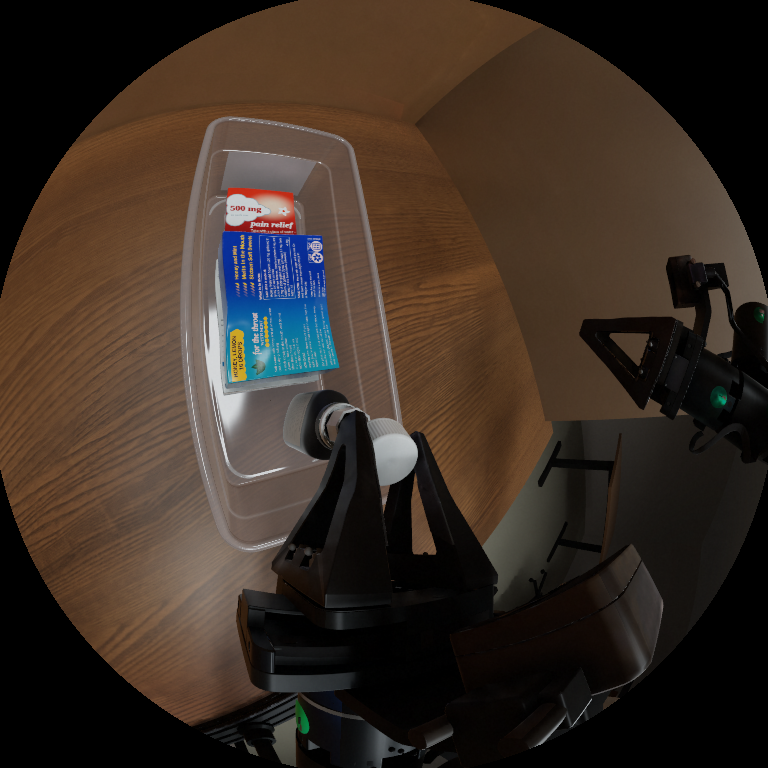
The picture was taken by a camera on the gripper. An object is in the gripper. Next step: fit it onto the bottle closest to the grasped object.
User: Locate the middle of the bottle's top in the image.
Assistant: [354, 428]
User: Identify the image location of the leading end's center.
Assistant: [378, 444]
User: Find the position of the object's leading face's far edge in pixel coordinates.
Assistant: [403, 449]
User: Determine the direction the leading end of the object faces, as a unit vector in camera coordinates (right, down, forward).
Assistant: [-0.32, -0.32, 0.89]
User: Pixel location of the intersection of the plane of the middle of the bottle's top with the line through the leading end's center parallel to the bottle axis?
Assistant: [355, 439]
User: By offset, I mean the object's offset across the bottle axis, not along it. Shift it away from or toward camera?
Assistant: Toward
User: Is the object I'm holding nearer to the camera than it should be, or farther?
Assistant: It's farther than it should be.
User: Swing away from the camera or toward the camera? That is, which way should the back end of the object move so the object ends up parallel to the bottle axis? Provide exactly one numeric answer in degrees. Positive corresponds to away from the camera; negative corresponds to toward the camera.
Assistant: 9.9
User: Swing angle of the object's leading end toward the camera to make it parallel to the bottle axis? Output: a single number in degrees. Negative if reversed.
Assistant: 9.9
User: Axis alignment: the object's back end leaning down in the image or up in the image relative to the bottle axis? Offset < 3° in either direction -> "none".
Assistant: down
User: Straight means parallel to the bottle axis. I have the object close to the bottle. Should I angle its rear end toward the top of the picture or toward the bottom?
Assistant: Top
